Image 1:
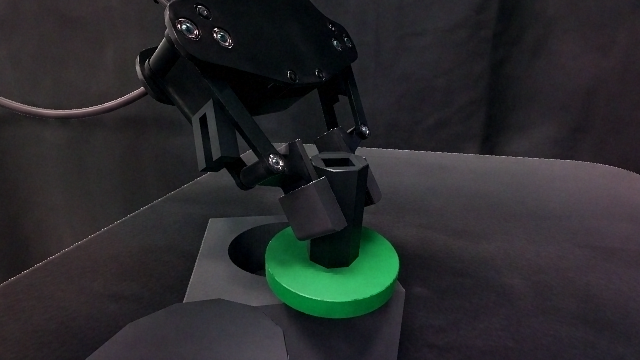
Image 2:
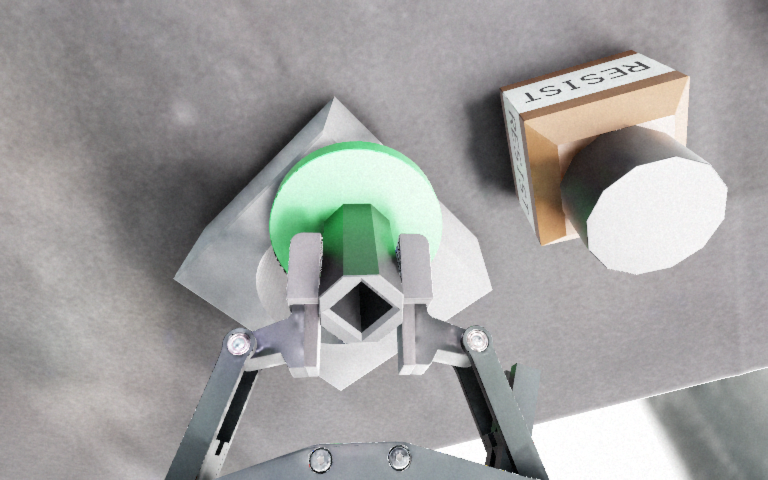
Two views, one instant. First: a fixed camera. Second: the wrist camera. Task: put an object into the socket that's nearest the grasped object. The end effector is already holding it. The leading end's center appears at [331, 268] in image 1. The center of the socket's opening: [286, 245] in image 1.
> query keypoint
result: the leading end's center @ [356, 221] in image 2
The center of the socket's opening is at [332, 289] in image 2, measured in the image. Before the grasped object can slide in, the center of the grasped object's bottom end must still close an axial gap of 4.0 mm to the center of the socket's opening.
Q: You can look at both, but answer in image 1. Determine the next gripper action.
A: Swing the object's rear end 6 degrees to the far side, pivoting on its leading end. Shift the object 20.5 mm left and 26.4 mm to the far side. Then slide it straight in.
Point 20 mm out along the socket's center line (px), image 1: [286, 208]
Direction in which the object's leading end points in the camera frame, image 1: [-0.05, 0.92, 0.39]
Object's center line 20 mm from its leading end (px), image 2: [358, 252]
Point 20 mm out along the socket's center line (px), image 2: [326, 327]
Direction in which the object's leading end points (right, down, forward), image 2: [-0.08, -0.48, 0.87]
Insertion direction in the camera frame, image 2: [0.01, -0.54, 0.84]
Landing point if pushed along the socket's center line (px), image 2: [357, 215]
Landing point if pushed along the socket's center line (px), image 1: [330, 276]
